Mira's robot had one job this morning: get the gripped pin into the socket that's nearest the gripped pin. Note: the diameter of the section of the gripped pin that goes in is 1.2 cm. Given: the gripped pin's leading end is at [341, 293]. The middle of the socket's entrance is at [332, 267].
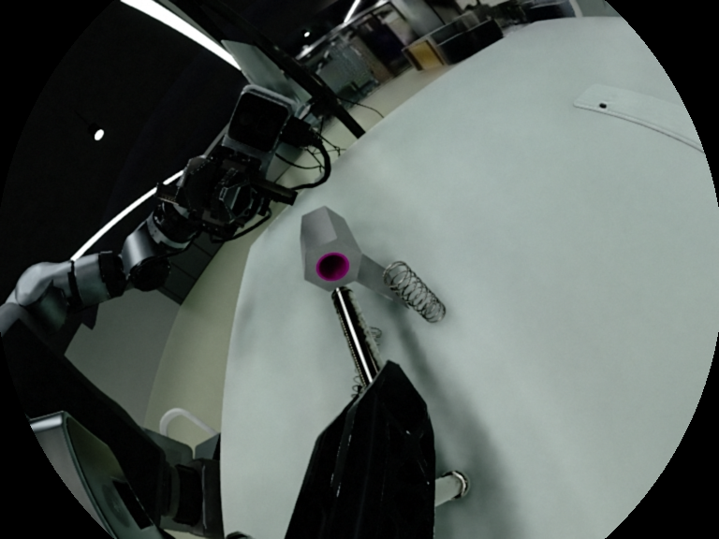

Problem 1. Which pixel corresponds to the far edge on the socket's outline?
[336, 278]
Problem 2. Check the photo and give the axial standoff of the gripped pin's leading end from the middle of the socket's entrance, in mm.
14.8 mm
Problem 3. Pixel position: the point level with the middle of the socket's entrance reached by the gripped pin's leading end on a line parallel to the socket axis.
[337, 278]
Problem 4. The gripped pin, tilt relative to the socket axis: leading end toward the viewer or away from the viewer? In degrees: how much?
toward, 8 degrees
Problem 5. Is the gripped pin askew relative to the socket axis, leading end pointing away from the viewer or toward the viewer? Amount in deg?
toward, 8 degrees
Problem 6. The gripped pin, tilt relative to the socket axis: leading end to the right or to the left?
left
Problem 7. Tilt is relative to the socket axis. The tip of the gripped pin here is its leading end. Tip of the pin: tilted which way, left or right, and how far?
3° to the left
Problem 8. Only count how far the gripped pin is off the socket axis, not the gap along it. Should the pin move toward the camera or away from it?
toward
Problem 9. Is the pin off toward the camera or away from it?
away
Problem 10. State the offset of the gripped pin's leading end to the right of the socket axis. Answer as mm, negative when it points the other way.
0.5
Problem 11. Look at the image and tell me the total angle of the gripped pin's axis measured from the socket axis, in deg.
8 degrees
